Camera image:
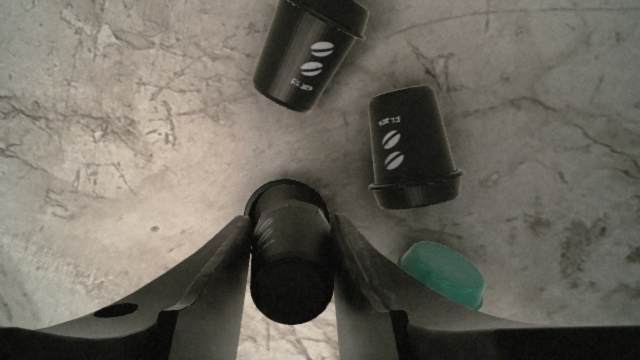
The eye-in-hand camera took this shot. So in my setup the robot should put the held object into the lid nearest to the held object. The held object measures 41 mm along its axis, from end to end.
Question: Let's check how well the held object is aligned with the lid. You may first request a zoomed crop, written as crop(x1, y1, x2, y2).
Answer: crop(180, 130, 370, 320)
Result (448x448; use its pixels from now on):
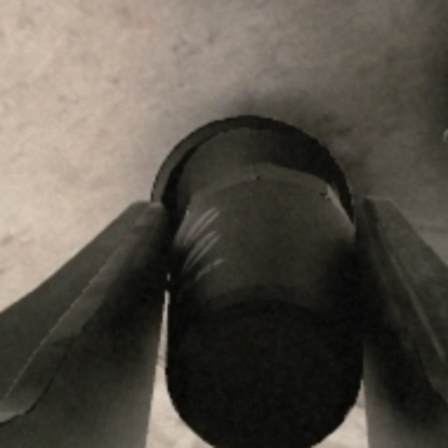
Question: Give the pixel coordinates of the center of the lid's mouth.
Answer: (251, 216)
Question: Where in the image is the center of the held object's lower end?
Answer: (266, 246)
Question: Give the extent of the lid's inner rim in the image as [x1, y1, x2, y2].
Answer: [160, 128, 341, 301]
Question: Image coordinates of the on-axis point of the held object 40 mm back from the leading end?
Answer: (264, 379)
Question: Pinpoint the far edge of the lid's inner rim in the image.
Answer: (225, 298)
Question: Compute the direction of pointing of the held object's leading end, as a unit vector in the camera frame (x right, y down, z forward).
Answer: [-0.05, -0.30, 0.95]
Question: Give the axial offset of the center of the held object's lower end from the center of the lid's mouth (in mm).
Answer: 10.3 mm
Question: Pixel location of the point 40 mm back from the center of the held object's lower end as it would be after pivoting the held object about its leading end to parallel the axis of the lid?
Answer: (236, 354)
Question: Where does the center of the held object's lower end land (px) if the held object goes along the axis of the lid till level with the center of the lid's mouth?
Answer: (272, 226)
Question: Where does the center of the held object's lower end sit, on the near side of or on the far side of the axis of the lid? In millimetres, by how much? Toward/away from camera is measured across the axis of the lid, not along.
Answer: Far side, 0.6 mm
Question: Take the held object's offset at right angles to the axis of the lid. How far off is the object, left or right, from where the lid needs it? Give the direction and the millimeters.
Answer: 4.1 mm right
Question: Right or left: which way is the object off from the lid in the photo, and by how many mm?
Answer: Right, 4.1 mm
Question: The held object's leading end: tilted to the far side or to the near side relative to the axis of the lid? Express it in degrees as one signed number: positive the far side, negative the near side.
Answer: -3
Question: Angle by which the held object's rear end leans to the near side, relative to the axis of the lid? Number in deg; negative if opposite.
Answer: -3
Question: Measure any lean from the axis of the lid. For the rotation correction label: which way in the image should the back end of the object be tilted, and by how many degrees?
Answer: Left, 6°
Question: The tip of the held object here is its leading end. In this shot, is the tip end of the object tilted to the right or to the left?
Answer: It's tilted to the left.
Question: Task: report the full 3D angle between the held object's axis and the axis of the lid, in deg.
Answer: 7 degrees
